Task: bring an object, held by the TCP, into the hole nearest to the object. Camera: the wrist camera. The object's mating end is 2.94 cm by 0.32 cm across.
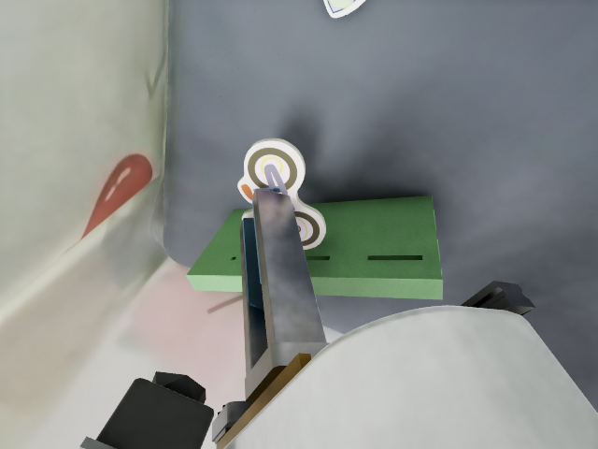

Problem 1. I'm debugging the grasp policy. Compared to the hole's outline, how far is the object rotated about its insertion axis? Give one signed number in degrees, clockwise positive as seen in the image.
-6°

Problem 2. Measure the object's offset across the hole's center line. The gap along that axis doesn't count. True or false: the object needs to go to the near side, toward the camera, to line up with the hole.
False

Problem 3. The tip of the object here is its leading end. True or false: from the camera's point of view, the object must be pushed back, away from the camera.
True

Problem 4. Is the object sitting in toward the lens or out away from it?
in

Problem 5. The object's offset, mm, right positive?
1.6 mm

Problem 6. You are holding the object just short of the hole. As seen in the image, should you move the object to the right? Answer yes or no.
No

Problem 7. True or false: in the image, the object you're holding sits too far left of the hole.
False
